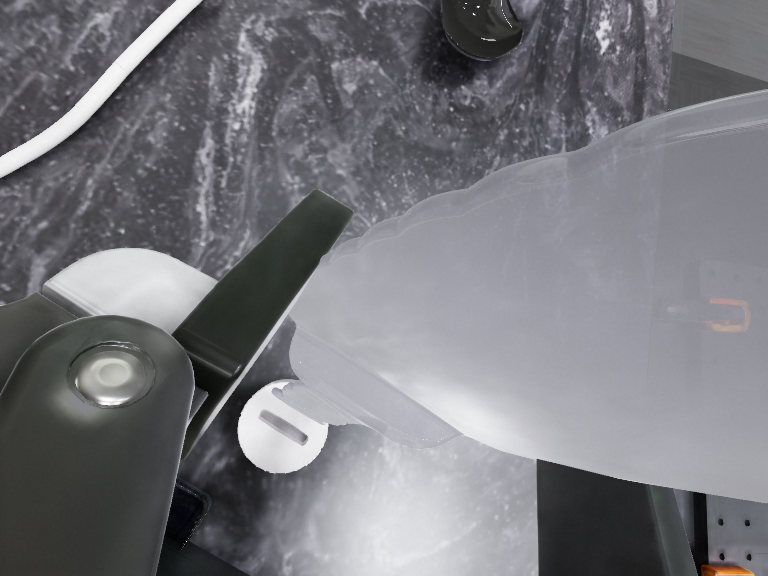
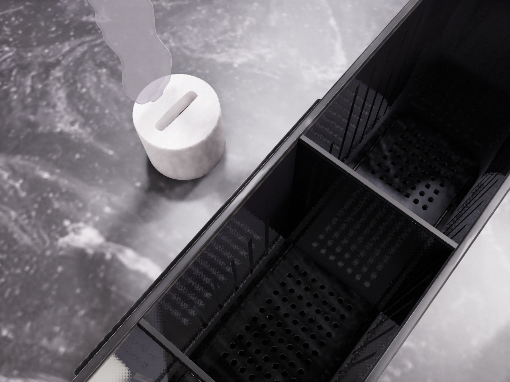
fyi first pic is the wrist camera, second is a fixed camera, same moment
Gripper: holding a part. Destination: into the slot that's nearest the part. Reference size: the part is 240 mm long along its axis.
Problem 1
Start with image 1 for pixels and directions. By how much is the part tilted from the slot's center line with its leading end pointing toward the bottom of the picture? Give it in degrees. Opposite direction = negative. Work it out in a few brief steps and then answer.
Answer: Leading end at [294, 405]
50 mm back along its center line: [315, 402]
If it were straight, that would be at [292, 418]
The difference has a component of 15.5 px toward the top of the picture
At about 2.8 px/mm, that's 15.5 / 2.8 = 5.5 mm
Its back end leans asin(5.5 / 50) = 6° that way, so its leading end points toward the bottom of the picture
Answer: 6
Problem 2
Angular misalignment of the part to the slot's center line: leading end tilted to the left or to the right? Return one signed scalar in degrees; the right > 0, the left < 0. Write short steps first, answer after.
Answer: Leading end at [294, 405]
50 mm back along its center line: [315, 402]
If it were straight, that would be at [292, 418]
The difference has a component of 22.3 px to the right
At about 2.76 px/mm, that's 22.3 / 2.76 = 8.1 mm
Its back end leans asin(8.1 / 50) = 9° that way, so its leading end points to the left
Answer: -9
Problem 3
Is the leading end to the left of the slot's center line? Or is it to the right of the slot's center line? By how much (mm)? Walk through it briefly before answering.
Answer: Leading end at [294, 405], slot at [283, 427]
Gap along the axis ≈ 1.2 mm
Pushed straight in, it lands at [294, 405]
Its miss has a component of 9.8 px to the right
Scale that way ≈ 2.17 px/mm
Offset = 9.8 / 2.17 = 4.5 mm
Answer: right, 4.5 mm
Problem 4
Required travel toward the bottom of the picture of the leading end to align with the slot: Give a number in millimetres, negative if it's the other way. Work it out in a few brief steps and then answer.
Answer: Leading end at [294, 405], slot at [283, 427]
Gap along the axis ≈ 1.2 mm
Pushed straight in, it lands at [294, 405]
Its miss has a component of 21.8 px toward the top of the picture
Scale that way ≈ 2.19 px/mm
Offset = 21.8 / 2.19 = 10.0 mm
Answer: 10.0
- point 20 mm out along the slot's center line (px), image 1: [282, 433]
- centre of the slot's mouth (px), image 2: [176, 110]
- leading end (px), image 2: [157, 98]
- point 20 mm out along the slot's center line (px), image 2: [168, 86]
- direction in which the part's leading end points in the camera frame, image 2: [0.12, 0.54, 0.83]
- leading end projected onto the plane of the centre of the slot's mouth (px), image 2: [157, 100]
